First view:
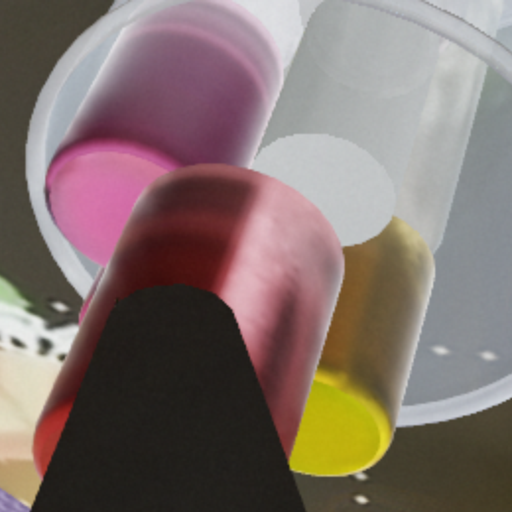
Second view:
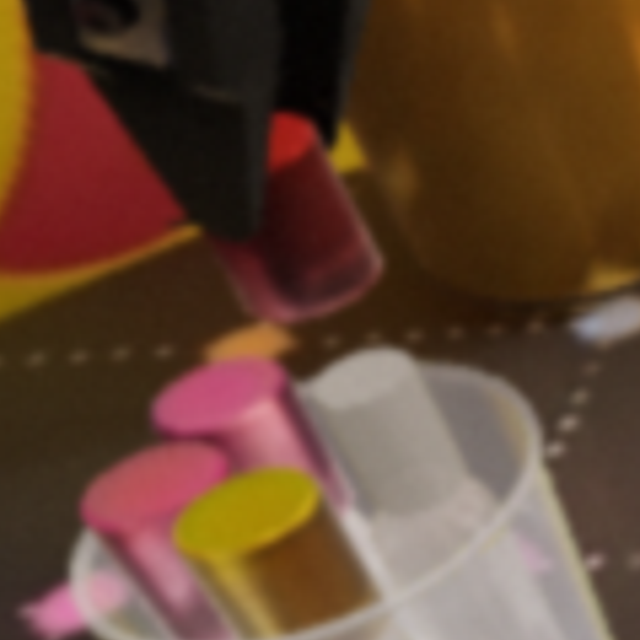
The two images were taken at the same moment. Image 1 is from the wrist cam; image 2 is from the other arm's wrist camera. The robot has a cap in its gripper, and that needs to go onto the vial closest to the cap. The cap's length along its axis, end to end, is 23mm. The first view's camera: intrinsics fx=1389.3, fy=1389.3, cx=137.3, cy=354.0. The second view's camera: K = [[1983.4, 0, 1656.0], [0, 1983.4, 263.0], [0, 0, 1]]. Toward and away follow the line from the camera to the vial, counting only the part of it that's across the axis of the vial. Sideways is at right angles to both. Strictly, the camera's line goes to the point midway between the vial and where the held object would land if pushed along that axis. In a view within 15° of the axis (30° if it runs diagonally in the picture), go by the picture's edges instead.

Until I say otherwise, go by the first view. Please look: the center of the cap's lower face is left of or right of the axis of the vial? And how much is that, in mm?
left, 5 mm
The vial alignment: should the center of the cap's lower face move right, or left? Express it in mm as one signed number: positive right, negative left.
5
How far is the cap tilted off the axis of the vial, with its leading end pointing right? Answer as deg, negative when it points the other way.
-0.3
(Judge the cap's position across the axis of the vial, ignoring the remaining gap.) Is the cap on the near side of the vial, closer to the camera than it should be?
Yes
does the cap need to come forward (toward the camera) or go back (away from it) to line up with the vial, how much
back, 4 mm
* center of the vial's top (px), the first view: (321, 192)
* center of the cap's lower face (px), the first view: (235, 249)
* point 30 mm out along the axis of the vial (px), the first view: (226, 470)
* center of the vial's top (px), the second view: (362, 377)
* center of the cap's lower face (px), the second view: (314, 283)
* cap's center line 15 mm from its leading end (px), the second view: (267, 195)
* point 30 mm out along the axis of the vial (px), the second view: (270, 204)
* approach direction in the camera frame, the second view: [0.00, 0.79, 0.61]
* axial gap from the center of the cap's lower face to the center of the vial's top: 13 mm
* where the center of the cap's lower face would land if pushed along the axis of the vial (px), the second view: (352, 355)
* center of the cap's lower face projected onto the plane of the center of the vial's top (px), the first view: (277, 140)
